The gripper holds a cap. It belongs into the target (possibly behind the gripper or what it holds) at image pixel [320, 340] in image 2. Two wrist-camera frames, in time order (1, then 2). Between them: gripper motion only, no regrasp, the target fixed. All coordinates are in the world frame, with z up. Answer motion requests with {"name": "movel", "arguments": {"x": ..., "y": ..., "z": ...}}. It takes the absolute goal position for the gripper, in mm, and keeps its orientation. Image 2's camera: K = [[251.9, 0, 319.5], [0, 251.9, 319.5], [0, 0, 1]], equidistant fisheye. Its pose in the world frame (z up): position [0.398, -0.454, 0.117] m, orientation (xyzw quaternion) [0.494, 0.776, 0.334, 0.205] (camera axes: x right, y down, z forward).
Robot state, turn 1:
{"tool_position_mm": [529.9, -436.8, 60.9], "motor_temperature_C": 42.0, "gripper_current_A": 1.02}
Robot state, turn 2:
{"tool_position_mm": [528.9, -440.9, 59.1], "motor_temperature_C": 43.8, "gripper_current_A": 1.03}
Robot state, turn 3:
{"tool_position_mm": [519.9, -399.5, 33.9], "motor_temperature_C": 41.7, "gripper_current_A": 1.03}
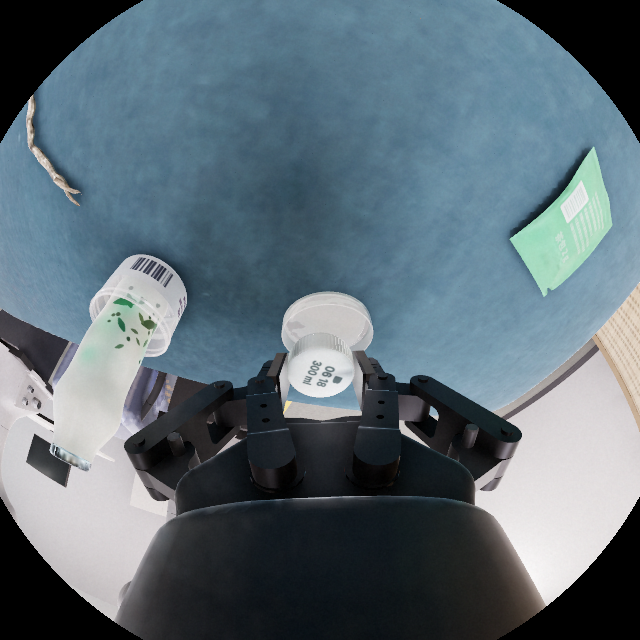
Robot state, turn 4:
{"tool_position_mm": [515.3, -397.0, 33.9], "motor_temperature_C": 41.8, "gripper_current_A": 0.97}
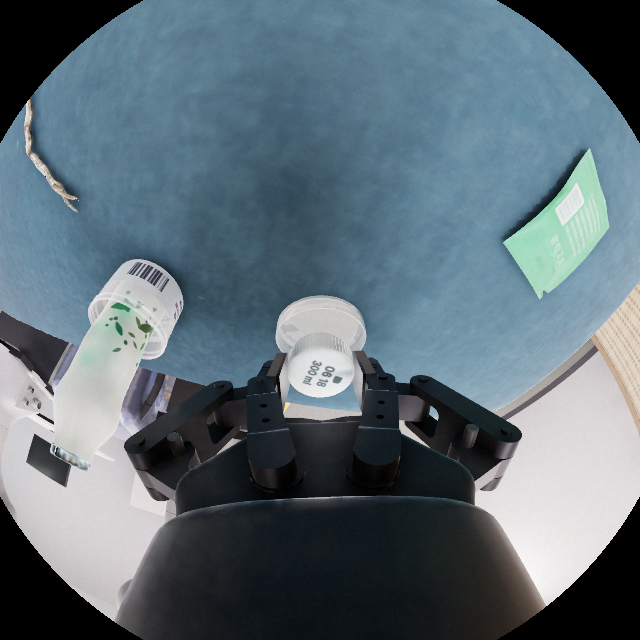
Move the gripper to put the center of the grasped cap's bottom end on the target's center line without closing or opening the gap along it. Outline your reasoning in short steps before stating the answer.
Now at [515.3, -397.0, 33.9]
Move by [-3.3, -0.9, 0.0]
x: 515.3 - 3.3 = 512.0
y: -397.0 - 0.9 = -397.9
z: 33.9 + 0.0 = 33.9
=> {"name": "movel", "arguments": {"x": 512.0, "y": -397.9, "z": 33.9}}
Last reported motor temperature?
41.8 C
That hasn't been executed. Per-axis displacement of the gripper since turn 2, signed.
[-13.6, 43.9, -25.2]
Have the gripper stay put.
{"name": "movel", "arguments": {"x": 515.3, "y": -397.0, "z": 33.9}}
